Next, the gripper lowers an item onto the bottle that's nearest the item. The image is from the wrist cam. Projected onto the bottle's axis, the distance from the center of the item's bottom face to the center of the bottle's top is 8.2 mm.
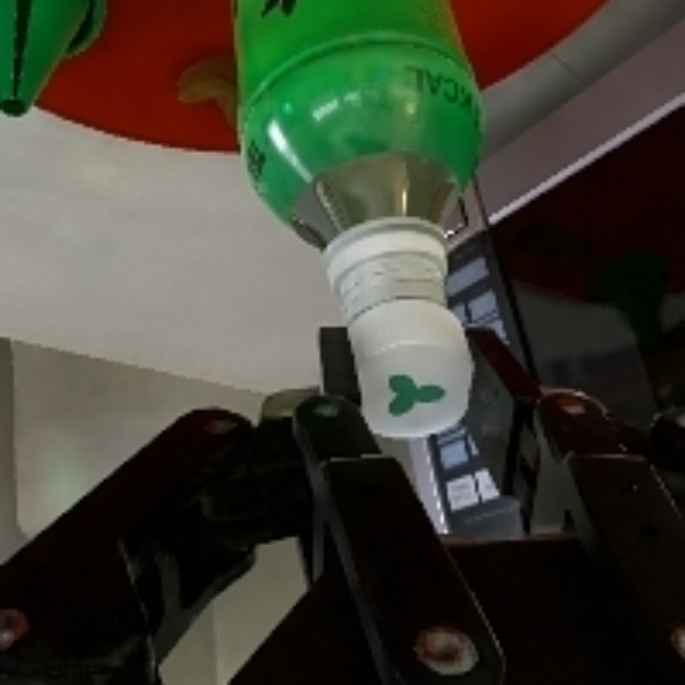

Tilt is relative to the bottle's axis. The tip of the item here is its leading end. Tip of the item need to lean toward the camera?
Yes
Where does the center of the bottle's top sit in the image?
[397, 320]
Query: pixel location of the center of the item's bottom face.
[402, 348]
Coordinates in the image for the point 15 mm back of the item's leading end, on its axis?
[411, 390]
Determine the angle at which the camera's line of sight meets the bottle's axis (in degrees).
65 deg
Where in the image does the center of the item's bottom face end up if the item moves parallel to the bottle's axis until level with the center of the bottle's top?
[396, 317]
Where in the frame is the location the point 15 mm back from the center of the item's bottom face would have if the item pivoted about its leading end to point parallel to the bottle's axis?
[414, 406]
